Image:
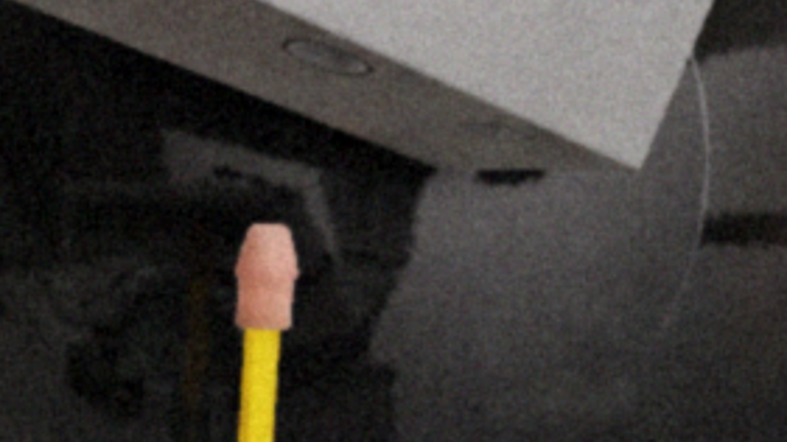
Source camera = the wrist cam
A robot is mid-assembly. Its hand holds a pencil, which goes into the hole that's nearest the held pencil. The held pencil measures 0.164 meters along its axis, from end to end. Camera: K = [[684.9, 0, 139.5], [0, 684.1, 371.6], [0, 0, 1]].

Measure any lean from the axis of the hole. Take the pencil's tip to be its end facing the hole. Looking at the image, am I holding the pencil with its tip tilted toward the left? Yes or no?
Yes
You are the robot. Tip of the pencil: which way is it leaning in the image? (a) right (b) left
b
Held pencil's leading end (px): [269, 224]
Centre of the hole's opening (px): [326, 58]
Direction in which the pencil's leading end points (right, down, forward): [0.04, -0.99, -0.16]
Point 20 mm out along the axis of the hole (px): [294, 155]
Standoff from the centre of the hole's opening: 35 mm
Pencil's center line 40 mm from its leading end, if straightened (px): [212, 395]
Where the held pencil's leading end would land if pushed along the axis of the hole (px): [324, 57]
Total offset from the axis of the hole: 0 mm
